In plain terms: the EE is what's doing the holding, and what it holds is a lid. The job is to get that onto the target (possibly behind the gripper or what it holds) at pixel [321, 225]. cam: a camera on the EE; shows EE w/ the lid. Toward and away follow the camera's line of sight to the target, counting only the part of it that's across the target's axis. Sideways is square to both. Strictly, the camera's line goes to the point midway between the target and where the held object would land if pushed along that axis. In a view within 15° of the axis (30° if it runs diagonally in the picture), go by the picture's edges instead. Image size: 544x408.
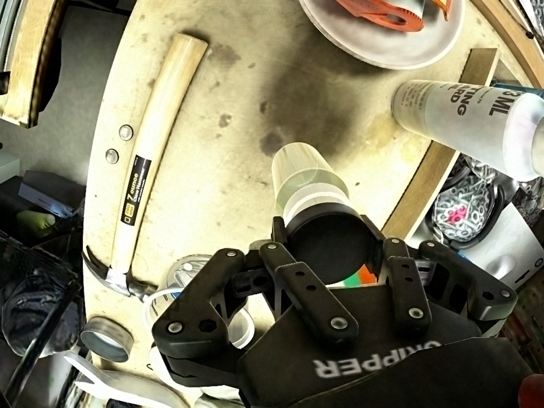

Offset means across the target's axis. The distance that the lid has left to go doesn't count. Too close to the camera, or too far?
Too far.

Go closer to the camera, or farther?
Closer.
